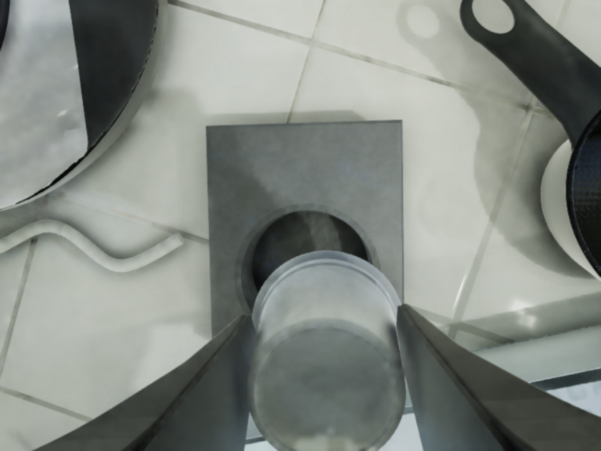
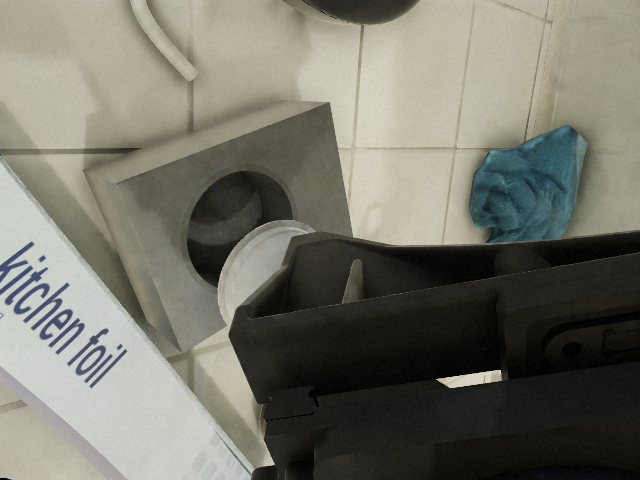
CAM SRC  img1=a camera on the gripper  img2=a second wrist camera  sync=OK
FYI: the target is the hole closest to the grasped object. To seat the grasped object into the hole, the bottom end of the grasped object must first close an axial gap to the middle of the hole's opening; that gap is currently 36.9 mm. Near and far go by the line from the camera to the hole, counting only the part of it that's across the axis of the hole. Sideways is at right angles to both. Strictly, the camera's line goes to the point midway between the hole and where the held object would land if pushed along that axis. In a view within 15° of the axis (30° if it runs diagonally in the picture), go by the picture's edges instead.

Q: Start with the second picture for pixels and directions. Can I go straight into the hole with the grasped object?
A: No. Tilt the grasped object's rear end 4° up in the image and 4° away from the camera, pivoting on its leading end. Move the grasped object 13 mm up in the image. Then slide it straight in.
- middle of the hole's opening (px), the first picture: [307, 277]
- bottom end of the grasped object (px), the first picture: [327, 325]
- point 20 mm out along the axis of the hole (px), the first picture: [304, 285]
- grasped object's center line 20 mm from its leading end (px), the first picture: [326, 349]
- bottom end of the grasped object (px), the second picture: [277, 282]
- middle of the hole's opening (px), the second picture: [244, 231]
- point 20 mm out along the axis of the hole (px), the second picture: [269, 242]
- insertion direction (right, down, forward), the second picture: [-0.65, -0.24, 0.72]
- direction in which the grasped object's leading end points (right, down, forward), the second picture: [-0.57, -0.27, 0.78]
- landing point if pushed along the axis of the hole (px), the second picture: [230, 257]
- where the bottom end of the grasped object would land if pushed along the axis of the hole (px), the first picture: [327, 301]
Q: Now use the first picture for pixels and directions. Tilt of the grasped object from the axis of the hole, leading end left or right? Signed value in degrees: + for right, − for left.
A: 0
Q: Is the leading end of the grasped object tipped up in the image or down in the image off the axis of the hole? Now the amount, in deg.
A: 6° up
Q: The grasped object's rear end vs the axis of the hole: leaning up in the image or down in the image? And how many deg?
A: 6° down
